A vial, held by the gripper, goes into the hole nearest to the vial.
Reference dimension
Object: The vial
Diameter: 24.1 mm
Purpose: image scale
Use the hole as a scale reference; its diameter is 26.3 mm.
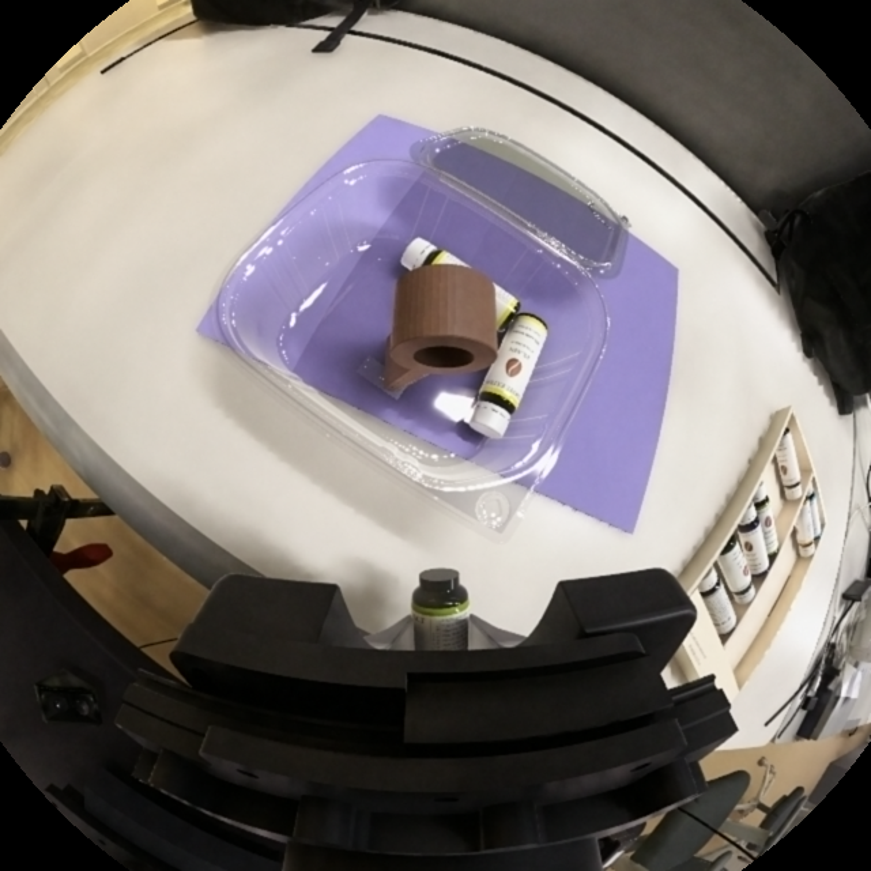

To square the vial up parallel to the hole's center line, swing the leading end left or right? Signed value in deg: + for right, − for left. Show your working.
Leading end at (439, 574)
30 mm back along its center line: (441, 637)
If it were straight, that would be at (437, 641)
The difference has a component of 4.2 px right
At about 2.38 px/mm, that's 4.2 / 2.38 = 1.8 mm
Its rear end leans asin(1.8 / 30) = 3° that way, so its leading end points left
Final answer: 3
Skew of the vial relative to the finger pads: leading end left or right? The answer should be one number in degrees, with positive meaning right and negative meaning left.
-2
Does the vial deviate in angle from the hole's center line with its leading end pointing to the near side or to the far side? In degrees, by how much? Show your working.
If it were straight, the vial would be seen about 103° from end-on
It's seen about 109° from end-on
Its rear end leans 109 - 103 = 6° to the far side, so its leading end points to the near side
Final answer: near side, 6°
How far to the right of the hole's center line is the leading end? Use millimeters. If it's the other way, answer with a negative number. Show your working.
Leading end at (439, 574), hole at (443, 357)
Gap along the axis ≈ 90.2 mm
Pushed straight in, it lands at (444, 357)
Its miss has a component of 0.9 px right
Scale that way ≈ 2.34 px/mm
Offset = 0.9 / 2.34 = 0.4 mm
Final answer: 0.4
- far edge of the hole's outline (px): (443, 367)
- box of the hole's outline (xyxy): [413, 346, 474, 367]
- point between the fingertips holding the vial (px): (438, 621)
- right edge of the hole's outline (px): (474, 358)
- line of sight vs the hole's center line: 69°
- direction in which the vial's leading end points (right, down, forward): [-0.03, -1.00, 0.05]
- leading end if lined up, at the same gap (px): (438, 573)
